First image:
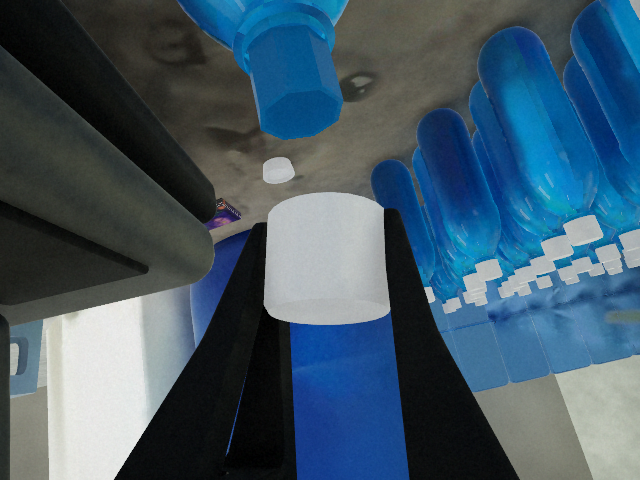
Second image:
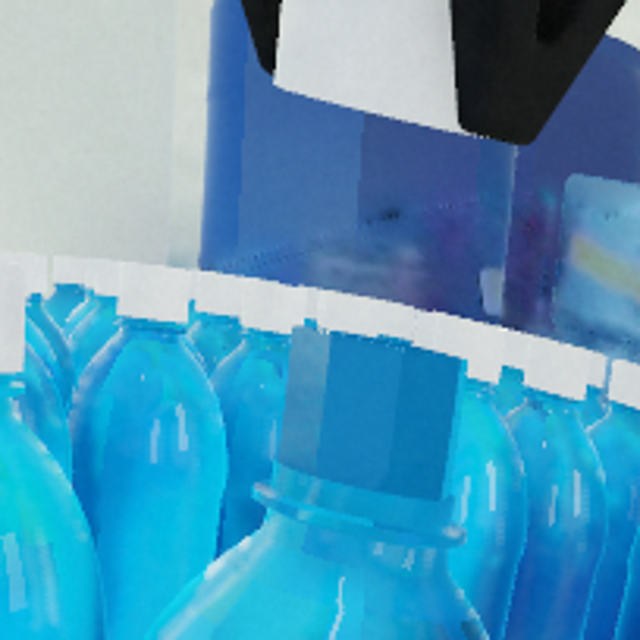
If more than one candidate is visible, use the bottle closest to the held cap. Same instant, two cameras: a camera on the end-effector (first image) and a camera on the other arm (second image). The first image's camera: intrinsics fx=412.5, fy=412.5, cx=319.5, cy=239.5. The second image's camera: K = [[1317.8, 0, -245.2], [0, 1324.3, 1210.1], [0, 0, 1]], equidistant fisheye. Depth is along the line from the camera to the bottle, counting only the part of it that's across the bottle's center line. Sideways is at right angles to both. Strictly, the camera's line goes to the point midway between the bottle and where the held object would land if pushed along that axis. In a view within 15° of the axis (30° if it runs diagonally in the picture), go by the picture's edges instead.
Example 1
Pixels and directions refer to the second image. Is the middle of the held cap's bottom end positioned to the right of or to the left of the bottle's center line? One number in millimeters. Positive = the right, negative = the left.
-2
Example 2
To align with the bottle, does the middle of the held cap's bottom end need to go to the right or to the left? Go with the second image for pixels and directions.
Right
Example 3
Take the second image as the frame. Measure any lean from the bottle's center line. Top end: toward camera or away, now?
toward
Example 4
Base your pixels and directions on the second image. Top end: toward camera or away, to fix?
away
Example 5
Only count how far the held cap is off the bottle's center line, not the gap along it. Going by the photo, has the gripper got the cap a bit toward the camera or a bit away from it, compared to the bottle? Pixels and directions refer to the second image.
A bit toward the camera, 2 mm.
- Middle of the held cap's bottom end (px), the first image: (327, 221)
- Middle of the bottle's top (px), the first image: (301, 115)
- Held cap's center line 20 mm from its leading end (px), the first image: (328, 296)
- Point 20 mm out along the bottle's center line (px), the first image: (315, 177)
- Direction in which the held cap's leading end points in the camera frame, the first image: [-0.01, -0.92, 0.38]
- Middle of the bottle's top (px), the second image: (382, 341)
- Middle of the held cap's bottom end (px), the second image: (388, 107)
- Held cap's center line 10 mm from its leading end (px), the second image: (396, 41)
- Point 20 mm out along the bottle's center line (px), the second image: (395, 206)
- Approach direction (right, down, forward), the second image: [0.02, 0.74, 0.67]
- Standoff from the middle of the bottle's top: 34 mm
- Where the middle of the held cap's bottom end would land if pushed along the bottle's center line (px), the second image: (368, 338)
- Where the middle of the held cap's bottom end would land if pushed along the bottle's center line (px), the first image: (301, 110)
